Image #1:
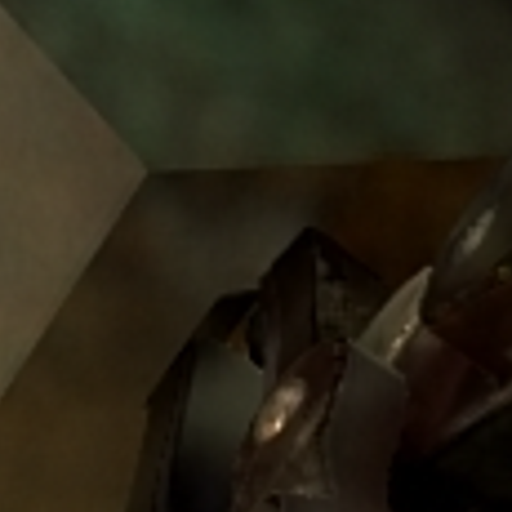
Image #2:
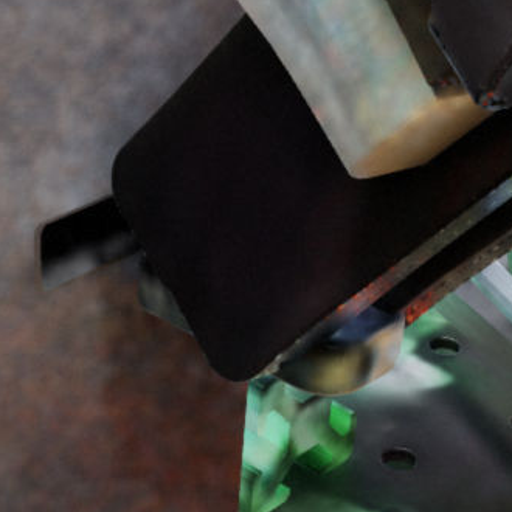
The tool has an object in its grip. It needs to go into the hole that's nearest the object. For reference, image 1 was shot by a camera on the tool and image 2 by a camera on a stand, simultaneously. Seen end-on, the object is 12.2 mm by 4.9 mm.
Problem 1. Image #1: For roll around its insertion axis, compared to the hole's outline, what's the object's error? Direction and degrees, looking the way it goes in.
Clockwise 3°

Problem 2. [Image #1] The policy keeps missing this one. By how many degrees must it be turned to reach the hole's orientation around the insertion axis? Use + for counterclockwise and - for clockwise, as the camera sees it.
3°

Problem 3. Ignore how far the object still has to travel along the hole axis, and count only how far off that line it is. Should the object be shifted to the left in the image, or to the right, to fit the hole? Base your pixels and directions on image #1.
It should be shifted to the left.
